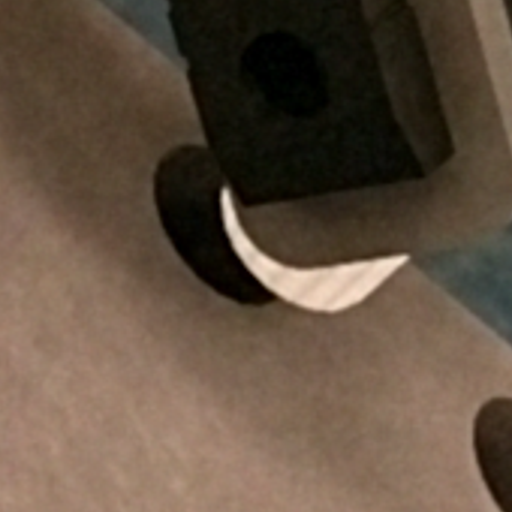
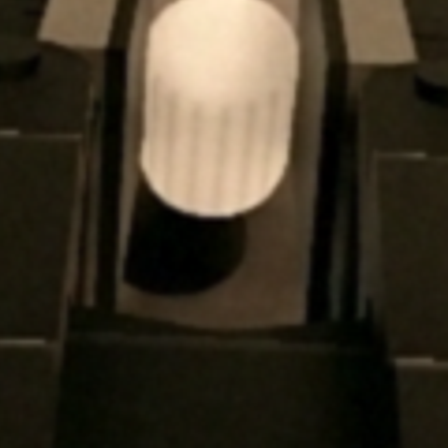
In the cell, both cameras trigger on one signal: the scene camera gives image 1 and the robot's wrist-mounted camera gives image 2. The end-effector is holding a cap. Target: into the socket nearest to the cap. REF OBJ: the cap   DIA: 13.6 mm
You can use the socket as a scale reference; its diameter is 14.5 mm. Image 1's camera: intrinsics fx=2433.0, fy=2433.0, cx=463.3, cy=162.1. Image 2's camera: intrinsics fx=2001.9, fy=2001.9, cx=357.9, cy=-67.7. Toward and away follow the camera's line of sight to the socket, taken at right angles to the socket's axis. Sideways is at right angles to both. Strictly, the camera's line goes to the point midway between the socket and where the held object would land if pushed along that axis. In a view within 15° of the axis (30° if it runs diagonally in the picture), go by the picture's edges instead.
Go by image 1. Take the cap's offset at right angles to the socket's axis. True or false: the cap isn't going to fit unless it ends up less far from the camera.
False

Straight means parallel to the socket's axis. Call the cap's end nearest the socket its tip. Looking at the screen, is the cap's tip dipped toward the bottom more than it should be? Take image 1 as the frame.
Yes

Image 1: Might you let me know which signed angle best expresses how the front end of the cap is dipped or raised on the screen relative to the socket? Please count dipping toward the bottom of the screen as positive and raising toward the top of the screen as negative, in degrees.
+7°

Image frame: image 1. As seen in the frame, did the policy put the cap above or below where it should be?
Below
